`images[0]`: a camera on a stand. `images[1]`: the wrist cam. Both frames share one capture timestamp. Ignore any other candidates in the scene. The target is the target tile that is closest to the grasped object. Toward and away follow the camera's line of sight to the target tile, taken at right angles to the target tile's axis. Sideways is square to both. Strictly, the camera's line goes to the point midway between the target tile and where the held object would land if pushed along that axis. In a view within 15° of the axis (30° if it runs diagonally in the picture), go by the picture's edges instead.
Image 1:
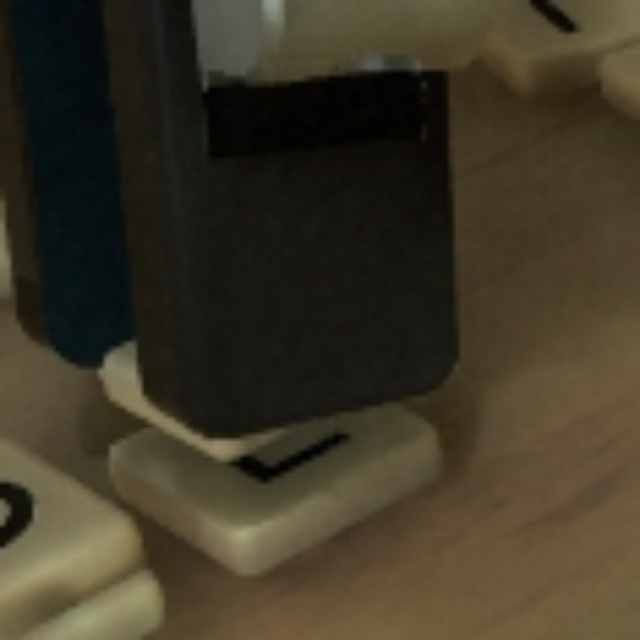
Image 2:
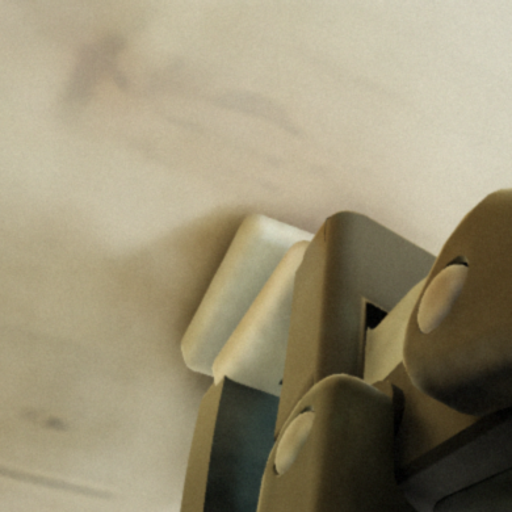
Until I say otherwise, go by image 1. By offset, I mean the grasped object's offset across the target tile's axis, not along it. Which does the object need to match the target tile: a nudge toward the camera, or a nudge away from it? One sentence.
It needs a nudge away from the camera.
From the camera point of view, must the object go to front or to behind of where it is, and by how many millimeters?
To behind, 3.8 mm
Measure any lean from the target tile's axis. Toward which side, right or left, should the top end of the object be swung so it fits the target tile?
right
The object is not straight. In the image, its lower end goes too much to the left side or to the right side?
right
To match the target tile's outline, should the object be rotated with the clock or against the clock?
against
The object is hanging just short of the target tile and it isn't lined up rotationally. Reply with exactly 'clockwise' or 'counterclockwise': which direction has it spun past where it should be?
clockwise
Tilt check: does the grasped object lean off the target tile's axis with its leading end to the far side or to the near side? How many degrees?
5.3° to the near side
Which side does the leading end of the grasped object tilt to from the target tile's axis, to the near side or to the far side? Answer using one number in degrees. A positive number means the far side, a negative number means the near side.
-5.3
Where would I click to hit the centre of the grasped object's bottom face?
(275, 374)
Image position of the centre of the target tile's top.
(270, 435)
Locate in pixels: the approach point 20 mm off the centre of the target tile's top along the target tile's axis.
(210, 211)
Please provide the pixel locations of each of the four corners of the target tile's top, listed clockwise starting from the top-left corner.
(94, 446), (303, 344), (445, 424), (234, 537)
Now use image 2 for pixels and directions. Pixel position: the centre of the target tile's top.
(294, 326)
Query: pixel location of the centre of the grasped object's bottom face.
(328, 333)
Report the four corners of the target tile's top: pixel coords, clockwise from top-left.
(254, 226), (407, 282), (330, 416), (179, 370)
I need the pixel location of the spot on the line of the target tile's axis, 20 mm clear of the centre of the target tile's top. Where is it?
(334, 429)
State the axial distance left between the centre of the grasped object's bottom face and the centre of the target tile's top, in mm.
7.5
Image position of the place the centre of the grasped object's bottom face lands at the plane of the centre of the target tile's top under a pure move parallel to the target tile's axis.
(313, 298)
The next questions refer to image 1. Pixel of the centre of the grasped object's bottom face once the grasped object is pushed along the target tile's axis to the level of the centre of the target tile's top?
(296, 455)
